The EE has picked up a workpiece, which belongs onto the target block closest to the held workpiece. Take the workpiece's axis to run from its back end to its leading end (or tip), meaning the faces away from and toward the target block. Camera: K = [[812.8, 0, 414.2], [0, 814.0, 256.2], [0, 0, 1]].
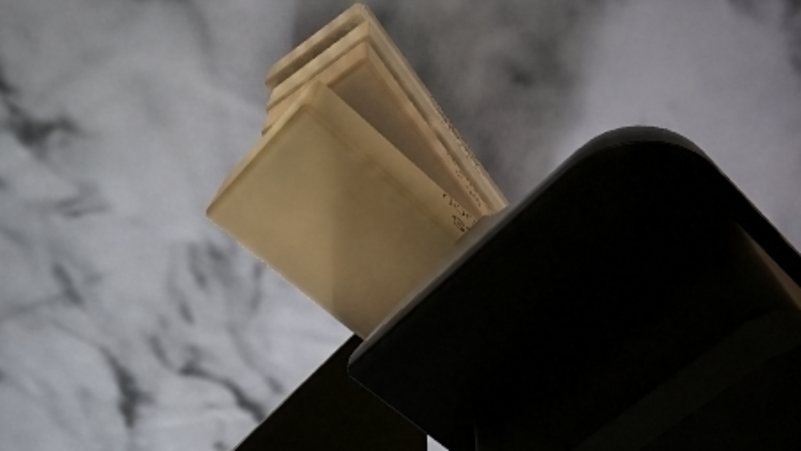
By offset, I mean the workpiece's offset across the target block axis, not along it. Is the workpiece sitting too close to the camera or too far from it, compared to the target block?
Too close
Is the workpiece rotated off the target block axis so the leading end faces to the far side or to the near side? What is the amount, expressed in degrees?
0°
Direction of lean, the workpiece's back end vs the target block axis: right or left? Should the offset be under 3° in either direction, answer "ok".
Left
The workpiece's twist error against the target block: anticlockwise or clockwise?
The twist error is anticlockwise.
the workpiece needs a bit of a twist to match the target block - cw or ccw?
cw
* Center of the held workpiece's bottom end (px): (437, 273)
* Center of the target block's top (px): (431, 249)
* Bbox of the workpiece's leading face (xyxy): [222, 75, 631, 431]
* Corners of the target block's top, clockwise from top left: (256, 134), (366, 53), (581, 347), (482, 405)
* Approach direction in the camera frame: [-0.06, -0.45, 0.89]
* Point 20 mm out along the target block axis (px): (440, 301)
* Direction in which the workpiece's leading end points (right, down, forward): [0.02, -0.46, 0.89]
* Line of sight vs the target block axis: 27°
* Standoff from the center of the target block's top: 13.0 mm
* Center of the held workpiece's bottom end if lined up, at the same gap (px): (436, 282)
